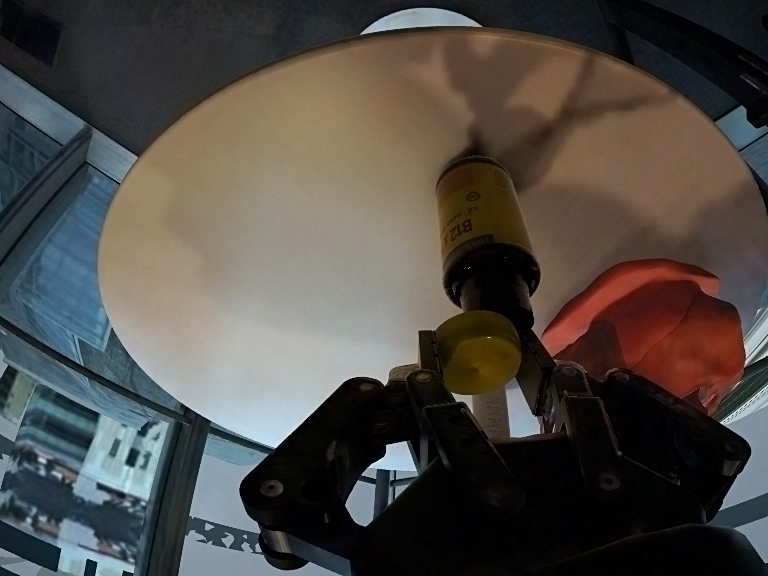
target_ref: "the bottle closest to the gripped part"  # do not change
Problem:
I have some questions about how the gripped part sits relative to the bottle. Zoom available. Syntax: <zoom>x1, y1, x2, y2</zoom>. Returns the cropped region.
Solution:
<zoom>370, 220, 600, 450</zoom>
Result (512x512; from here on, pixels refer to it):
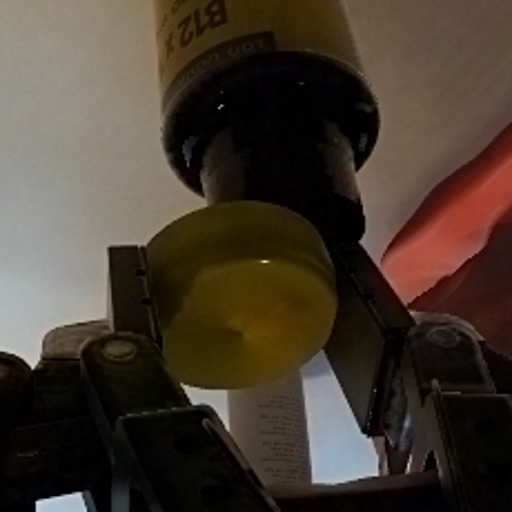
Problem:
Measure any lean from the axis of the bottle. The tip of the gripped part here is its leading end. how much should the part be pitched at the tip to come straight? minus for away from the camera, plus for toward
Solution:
+13°
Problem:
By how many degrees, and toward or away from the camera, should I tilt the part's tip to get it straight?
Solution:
13 degrees, toward the camera.
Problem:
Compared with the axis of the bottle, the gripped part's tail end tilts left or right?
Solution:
Right
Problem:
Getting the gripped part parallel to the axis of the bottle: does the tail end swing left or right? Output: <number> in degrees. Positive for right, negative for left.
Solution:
-6
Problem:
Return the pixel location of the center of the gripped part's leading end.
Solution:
(230, 277)
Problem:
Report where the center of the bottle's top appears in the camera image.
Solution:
(288, 236)
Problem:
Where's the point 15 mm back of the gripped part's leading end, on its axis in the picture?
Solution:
(242, 333)
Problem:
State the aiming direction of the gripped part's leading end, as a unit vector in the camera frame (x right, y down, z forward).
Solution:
[0.02, -0.60, 0.80]
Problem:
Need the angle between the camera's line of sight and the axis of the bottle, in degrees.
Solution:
57°
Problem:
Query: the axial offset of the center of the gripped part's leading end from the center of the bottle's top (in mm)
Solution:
8 mm
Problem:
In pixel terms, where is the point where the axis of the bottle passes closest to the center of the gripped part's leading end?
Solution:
(293, 270)
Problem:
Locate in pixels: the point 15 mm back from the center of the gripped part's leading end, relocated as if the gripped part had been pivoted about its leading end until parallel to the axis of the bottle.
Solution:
(235, 343)
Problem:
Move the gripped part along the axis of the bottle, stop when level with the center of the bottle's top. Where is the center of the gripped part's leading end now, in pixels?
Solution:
(227, 243)
